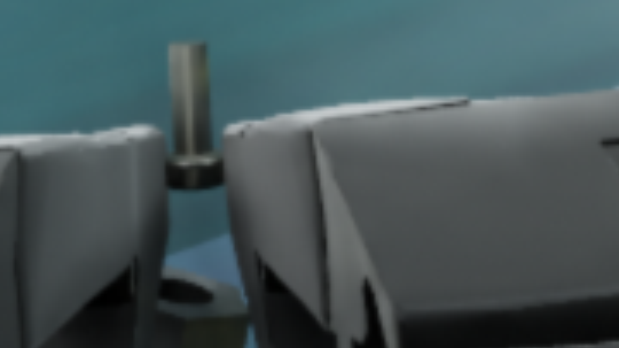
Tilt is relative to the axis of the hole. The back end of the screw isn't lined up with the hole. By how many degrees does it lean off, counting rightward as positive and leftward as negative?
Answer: -14°
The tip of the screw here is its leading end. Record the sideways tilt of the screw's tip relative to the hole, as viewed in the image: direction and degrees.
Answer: Right, 14°
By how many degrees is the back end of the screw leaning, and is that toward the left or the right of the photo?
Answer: 14°, toward the left.
